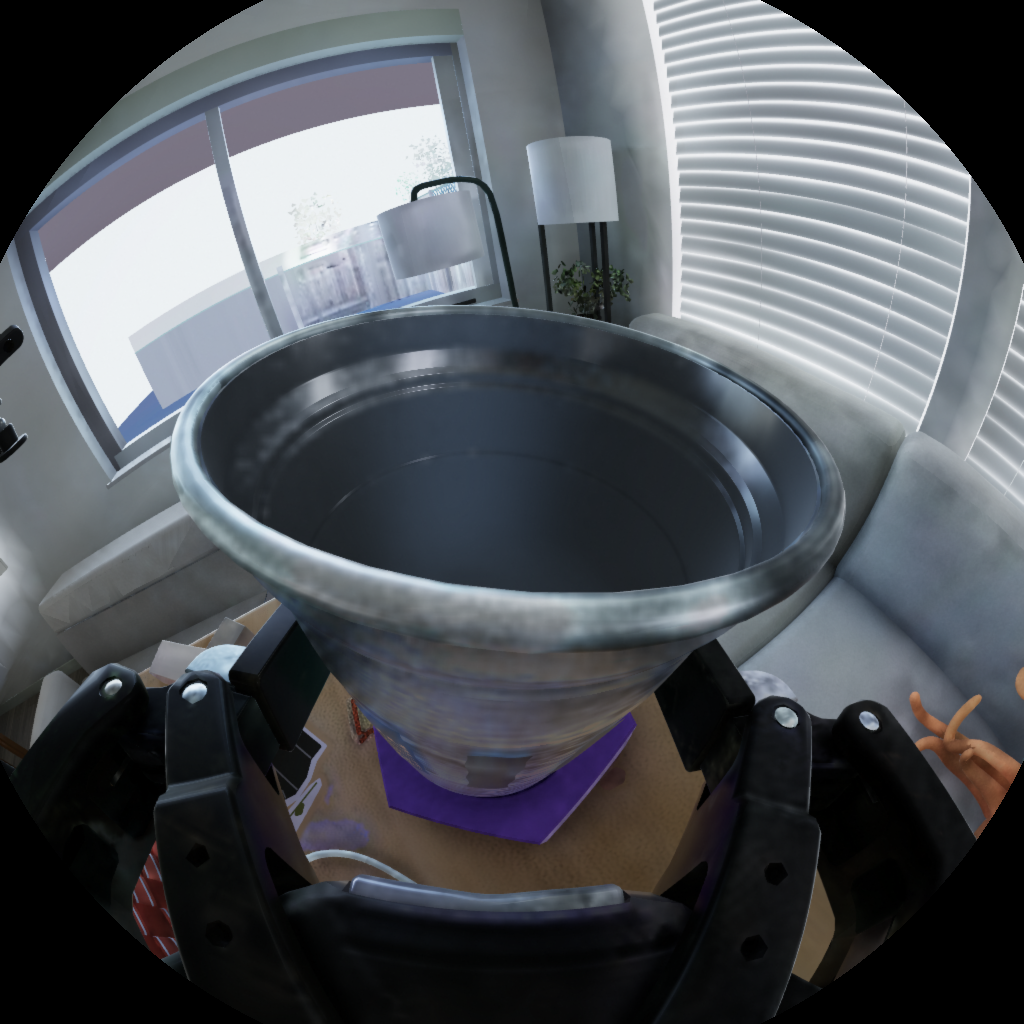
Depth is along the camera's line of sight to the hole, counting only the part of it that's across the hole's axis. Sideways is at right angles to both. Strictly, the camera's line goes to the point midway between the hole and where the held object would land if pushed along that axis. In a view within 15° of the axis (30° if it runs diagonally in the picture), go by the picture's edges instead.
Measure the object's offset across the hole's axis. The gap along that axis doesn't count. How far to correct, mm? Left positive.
-2.2 mm
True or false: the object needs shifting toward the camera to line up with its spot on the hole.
False
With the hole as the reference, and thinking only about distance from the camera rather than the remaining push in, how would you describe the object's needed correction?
Further from the camera
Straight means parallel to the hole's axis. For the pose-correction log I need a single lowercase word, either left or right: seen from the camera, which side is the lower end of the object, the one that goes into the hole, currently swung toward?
left
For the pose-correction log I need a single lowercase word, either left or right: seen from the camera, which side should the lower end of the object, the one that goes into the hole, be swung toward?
right
